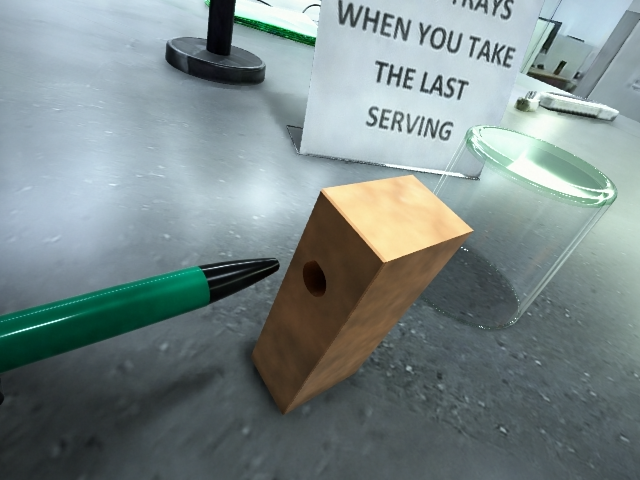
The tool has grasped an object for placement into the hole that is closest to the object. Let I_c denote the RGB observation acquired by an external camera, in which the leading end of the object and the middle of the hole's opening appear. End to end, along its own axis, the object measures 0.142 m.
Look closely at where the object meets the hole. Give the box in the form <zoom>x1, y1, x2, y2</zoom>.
<zoom>80, 150, 360, 430</zoom>
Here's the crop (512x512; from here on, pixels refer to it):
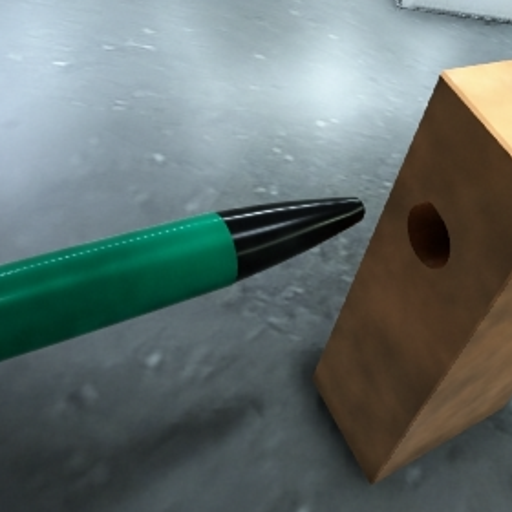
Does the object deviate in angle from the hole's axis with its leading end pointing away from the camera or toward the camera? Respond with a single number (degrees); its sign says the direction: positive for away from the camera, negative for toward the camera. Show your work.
If it were straight, the object would be seen about 60° from end-on
It's seen about 57° from end-on
Its tail end leans 60 - 57 = 3° toward the camera, so its leading end points away from the camera
Final answer: 3
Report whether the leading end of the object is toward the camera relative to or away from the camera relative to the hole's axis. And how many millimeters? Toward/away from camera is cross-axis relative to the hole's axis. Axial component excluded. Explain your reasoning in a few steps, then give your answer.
Leading end at (359, 208), hole at (428, 234)
Gap along the axis ≈ 9.6 mm
Pushed straight in, it lands at (409, 193)
Its miss has a component of 5.8 px away from the camera
Scale that way ≈ 3.6 px/mm
Offset = 5.8 / 3.6 = 1.6 mm
Final answer: away, 1.6 mm
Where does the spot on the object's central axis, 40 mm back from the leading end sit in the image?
(71, 292)
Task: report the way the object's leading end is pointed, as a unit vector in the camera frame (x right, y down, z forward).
[0.74, -0.20, 0.64]
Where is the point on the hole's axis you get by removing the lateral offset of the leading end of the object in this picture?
(378, 251)
